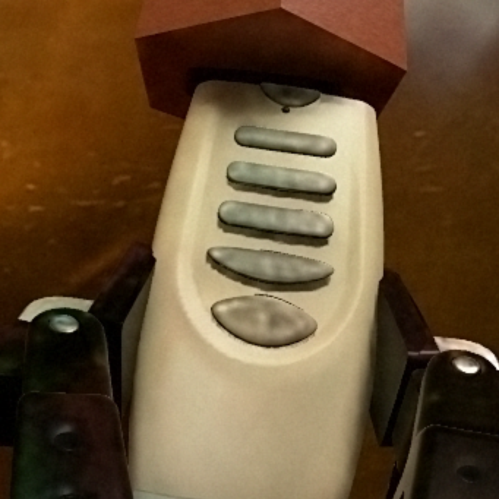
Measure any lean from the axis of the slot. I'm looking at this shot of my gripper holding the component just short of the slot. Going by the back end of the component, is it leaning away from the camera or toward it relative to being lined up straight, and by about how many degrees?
Toward the camera, 14.5°
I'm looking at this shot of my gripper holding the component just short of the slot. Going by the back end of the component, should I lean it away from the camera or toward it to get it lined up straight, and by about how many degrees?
Away from the camera, 14.5°
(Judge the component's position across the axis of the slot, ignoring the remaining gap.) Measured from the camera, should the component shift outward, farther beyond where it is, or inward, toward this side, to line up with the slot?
Outward
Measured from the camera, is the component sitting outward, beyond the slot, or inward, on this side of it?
Inward
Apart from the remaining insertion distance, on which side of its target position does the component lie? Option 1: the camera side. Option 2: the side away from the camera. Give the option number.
1
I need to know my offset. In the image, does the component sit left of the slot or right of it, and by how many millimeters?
Right of it, 5.7 mm
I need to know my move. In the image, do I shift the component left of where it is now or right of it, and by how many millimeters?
Left of it, 5.7 mm
